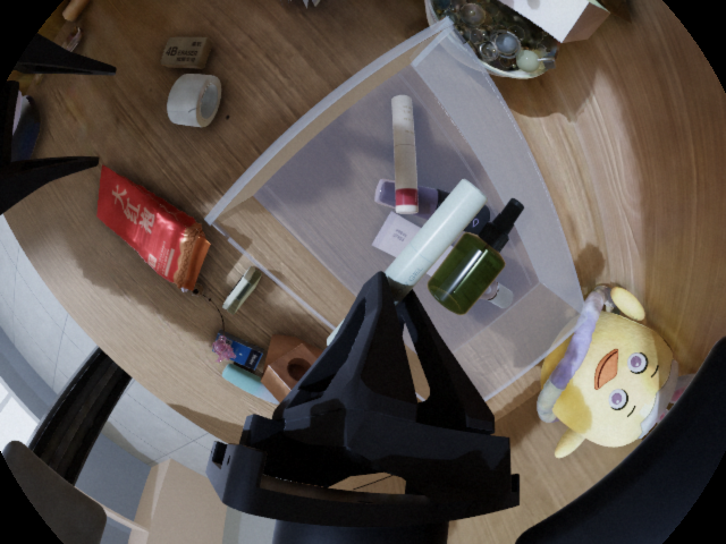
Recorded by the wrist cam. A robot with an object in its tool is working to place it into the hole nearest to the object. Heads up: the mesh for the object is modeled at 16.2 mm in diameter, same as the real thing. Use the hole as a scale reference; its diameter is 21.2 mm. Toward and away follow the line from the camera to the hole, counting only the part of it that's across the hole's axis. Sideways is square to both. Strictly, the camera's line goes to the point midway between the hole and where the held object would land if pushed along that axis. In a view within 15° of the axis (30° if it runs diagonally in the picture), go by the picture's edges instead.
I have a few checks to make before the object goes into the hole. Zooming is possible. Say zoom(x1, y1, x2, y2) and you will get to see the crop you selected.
zoom(240, 310, 370, 440)
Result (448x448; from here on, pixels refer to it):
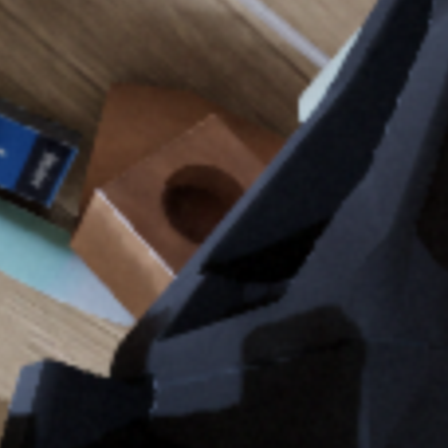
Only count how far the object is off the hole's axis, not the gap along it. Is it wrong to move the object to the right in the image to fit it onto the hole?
Yes
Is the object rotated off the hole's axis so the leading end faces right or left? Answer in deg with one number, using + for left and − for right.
+3
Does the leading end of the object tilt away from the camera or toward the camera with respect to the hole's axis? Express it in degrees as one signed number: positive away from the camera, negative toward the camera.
-7
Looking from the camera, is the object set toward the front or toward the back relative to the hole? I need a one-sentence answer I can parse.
It is set toward the front.
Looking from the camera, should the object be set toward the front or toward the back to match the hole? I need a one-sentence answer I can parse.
It should be set toward the back.
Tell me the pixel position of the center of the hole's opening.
x=207, y=205
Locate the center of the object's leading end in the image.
x=339, y=126
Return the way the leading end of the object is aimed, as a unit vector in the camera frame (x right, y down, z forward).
[-0.56, 0.71, 0.42]
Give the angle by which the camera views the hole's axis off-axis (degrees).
34°
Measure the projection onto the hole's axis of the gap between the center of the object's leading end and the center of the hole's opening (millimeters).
61 mm
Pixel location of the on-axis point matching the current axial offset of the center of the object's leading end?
x=319, y=46
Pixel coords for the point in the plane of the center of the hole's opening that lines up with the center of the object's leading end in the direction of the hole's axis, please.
x=219, y=274
